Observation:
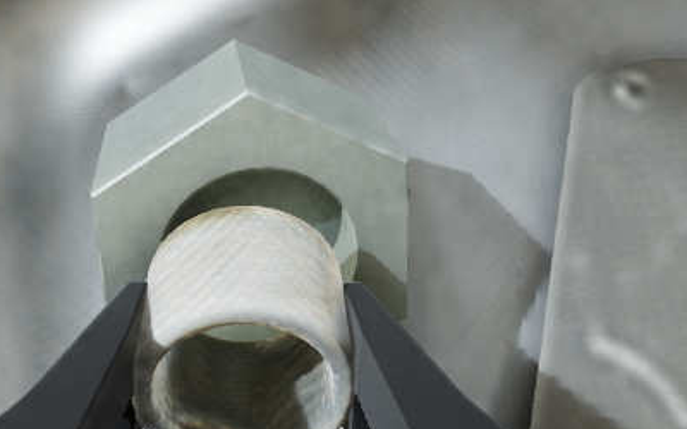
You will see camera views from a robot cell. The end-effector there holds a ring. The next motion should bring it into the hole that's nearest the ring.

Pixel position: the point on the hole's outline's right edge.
[357, 240]

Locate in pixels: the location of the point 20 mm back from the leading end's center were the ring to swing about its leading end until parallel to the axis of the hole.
[258, 374]

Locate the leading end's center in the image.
[244, 282]

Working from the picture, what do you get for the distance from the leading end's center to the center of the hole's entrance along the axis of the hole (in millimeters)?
5.0 mm

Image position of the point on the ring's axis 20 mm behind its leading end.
[243, 395]

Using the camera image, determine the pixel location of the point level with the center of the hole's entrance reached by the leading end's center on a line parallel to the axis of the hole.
[242, 263]

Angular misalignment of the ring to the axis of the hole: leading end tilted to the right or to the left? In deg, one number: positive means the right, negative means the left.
+7

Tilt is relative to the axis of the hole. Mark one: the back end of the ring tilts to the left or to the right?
left

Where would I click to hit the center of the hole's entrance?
[258, 260]

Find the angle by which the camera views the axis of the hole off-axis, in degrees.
33 degrees

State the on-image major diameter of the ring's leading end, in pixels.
192 px

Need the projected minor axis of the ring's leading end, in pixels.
148 px

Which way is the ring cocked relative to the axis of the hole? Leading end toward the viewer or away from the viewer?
Toward

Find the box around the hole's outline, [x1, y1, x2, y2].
[156, 167, 357, 347]

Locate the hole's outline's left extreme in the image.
[157, 280]
